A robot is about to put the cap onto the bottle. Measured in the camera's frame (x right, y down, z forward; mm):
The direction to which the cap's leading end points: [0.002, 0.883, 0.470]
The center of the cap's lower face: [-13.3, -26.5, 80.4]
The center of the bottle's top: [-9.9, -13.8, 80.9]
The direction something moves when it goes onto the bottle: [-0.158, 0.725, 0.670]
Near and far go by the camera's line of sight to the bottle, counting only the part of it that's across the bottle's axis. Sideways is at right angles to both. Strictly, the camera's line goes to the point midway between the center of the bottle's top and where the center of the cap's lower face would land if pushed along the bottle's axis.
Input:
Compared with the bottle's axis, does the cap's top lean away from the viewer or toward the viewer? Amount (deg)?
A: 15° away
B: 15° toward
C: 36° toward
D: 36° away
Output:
A
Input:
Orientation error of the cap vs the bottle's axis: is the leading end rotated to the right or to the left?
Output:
right
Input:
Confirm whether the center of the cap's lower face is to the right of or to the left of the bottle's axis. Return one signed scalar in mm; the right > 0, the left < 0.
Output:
-4.3
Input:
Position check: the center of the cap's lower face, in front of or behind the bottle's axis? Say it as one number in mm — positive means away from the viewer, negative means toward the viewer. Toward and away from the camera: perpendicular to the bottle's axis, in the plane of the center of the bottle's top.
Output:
8.6
